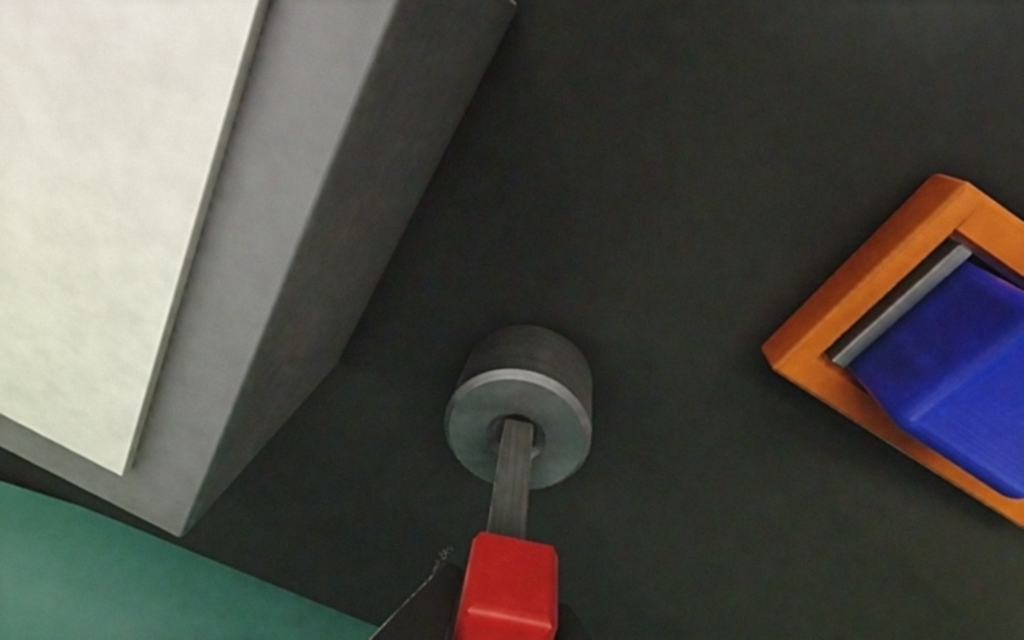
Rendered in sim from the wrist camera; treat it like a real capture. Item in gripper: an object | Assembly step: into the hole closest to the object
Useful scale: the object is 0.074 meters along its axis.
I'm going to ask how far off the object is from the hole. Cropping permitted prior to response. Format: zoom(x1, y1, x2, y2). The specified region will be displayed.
zoom(440, 340, 610, 510)
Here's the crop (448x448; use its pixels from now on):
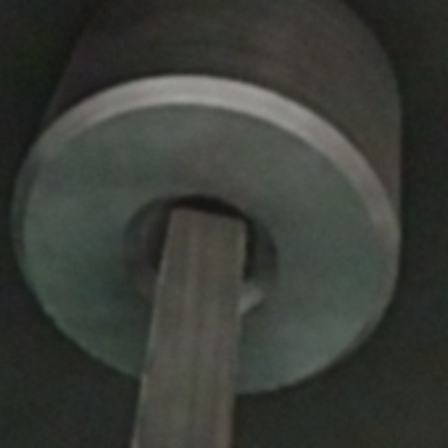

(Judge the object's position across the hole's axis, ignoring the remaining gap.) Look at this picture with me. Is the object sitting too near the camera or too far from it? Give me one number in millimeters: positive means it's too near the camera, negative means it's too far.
+4.3 mm

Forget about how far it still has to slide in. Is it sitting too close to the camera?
Yes

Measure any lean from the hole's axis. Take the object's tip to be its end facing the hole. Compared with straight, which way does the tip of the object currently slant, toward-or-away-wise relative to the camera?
Away from the camera

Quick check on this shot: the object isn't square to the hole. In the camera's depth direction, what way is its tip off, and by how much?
Away from the camera, 2°

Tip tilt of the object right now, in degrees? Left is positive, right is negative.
+3°

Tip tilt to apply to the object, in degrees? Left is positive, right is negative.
-3°

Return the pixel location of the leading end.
[204, 240]

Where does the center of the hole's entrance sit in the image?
[198, 256]

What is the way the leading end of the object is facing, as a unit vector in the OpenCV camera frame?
[0.08, -0.40, 0.91]

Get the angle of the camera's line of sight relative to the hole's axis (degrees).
39°

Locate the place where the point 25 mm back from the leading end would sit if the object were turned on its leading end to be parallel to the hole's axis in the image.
[166, 409]

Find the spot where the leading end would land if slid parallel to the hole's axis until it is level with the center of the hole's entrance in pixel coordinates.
[207, 226]
